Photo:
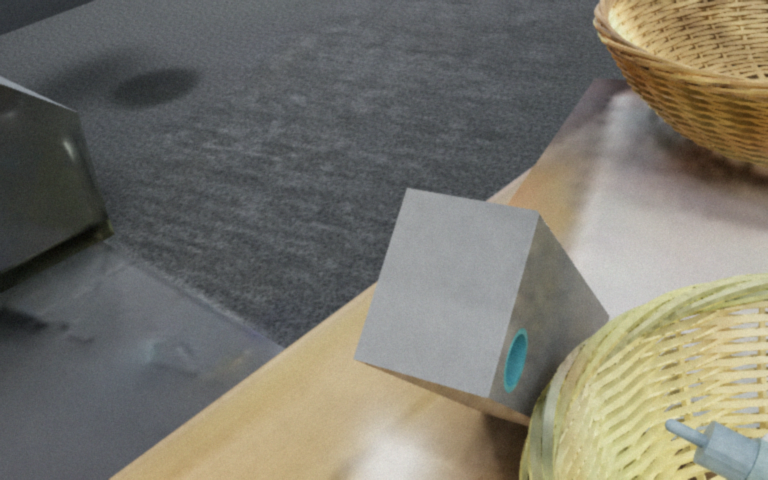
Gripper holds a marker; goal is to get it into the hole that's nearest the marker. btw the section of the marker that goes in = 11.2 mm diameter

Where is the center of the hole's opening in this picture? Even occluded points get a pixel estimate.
[516, 360]
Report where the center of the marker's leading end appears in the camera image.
[665, 422]
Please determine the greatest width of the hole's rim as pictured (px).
54 px
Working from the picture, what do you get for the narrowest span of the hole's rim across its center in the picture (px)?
15 px
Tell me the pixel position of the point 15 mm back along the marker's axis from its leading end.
[738, 458]
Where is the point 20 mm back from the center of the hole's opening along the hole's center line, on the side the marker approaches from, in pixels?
[604, 383]
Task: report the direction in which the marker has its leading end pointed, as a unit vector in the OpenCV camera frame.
[-0.87, -0.43, 0.24]
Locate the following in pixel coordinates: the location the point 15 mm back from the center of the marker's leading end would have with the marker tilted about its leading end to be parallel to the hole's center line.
[745, 444]
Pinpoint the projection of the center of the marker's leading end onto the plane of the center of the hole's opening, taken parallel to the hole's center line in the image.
[507, 378]
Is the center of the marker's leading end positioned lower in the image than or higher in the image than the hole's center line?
lower
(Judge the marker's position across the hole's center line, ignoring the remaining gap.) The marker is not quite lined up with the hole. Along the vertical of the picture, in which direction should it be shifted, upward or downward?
Upward
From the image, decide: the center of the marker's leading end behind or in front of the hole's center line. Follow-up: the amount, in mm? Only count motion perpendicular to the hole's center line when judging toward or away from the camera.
in front, 3.0 mm
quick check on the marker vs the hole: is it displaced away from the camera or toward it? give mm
toward the camera, 3.0 mm
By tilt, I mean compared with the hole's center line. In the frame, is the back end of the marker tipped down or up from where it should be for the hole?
down
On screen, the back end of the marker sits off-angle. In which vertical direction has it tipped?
Down
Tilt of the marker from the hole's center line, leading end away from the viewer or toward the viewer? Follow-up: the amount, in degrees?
toward, 14°
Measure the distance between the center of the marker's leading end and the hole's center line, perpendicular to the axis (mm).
5.3 mm
